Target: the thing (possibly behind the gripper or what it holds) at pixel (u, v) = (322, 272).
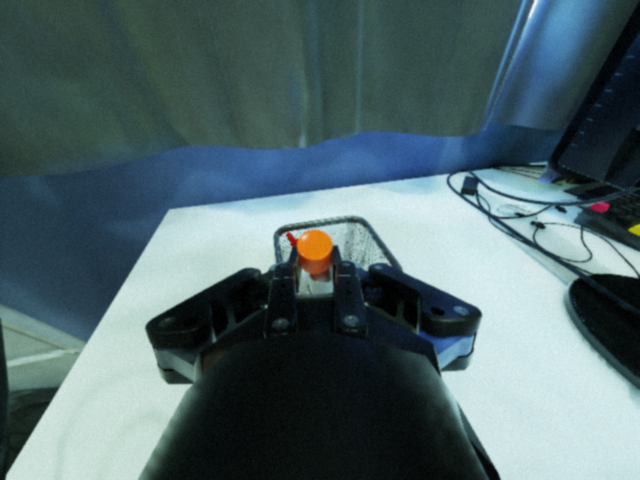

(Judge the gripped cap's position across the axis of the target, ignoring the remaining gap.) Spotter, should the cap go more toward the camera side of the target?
Yes

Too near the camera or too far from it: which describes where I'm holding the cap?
Too far from it.

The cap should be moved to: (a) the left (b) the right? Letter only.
b

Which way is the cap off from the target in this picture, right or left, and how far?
Left, 5.9 mm

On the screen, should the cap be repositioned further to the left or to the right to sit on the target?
It should be repositioned further to the right.

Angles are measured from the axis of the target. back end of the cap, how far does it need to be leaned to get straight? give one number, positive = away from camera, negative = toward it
+21°

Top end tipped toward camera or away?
toward

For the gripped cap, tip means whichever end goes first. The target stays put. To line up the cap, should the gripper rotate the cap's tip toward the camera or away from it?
Rotate the tip 21° toward the camera.
